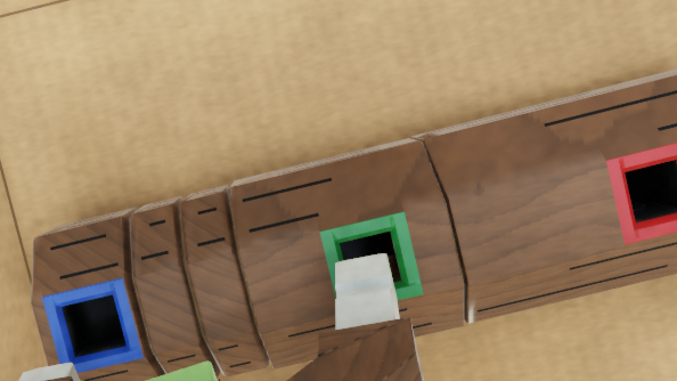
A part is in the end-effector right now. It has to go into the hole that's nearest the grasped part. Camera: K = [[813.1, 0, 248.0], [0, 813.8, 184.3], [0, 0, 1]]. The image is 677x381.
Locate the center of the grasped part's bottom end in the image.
x=365, y=272

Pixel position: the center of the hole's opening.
x=371, y=263

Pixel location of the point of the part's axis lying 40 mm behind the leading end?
x=373, y=377

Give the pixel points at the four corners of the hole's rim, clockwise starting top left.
x=336, y=241, x=393, y=228, x=406, y=284, x=349, y=297

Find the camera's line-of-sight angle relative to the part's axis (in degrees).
29 deg

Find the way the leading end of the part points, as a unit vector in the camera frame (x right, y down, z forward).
[0.10, -0.39, 0.91]

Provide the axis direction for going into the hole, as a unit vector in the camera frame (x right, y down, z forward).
[0.04, -0.09, 0.99]

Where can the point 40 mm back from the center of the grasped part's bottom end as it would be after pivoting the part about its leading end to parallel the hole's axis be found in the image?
x=388, y=316

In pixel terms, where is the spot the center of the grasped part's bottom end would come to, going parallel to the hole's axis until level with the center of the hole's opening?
x=361, y=266

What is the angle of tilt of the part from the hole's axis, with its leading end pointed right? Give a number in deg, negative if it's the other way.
3

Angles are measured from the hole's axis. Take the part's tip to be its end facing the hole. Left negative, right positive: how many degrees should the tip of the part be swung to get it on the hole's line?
-3°

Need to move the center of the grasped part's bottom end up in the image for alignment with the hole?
yes

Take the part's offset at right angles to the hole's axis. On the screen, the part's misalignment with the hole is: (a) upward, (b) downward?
(b) downward

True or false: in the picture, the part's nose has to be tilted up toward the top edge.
False
